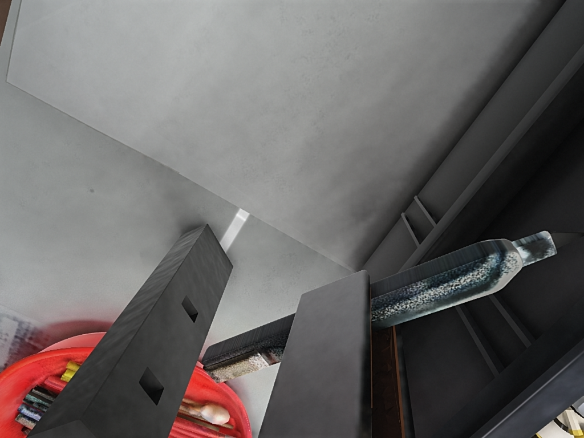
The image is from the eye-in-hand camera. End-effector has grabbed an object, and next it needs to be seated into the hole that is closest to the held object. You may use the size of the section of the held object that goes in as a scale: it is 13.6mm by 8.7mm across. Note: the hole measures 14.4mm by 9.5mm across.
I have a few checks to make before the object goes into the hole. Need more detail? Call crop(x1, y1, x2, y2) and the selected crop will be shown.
crop(70, 198, 310, 438)
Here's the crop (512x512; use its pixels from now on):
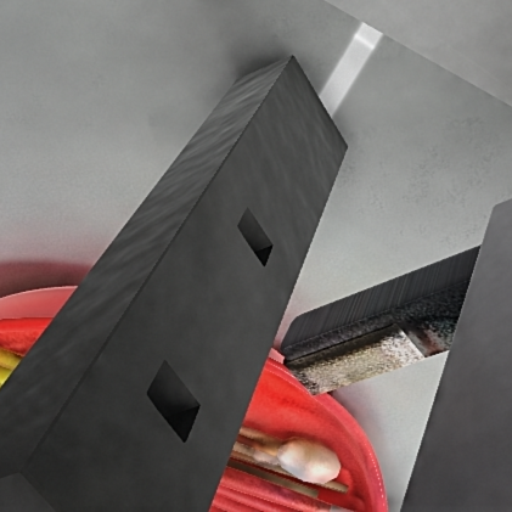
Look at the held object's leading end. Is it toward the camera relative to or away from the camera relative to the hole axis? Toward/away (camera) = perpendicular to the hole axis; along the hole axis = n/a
away
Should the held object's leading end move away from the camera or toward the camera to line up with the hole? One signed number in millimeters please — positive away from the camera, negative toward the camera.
-2.1
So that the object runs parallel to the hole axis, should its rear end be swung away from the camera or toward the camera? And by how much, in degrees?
11° away
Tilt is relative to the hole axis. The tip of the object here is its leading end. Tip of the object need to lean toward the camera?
Yes
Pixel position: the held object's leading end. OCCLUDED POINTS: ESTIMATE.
[299, 360]
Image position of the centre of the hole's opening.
[174, 400]
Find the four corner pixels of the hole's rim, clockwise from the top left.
[164, 358], [201, 406], [184, 444], [145, 394]
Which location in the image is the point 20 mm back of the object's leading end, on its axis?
[376, 332]
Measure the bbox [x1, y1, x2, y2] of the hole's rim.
[145, 358, 201, 444]
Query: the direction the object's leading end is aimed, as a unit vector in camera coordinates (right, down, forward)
[-0.83, 0.42, 0.37]
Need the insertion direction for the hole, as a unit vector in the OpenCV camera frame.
[-0.90, 0.38, 0.20]
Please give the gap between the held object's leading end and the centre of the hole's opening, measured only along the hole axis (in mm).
28.6
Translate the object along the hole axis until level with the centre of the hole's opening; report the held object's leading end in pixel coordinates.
[181, 400]
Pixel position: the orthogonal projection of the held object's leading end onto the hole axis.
[293, 359]
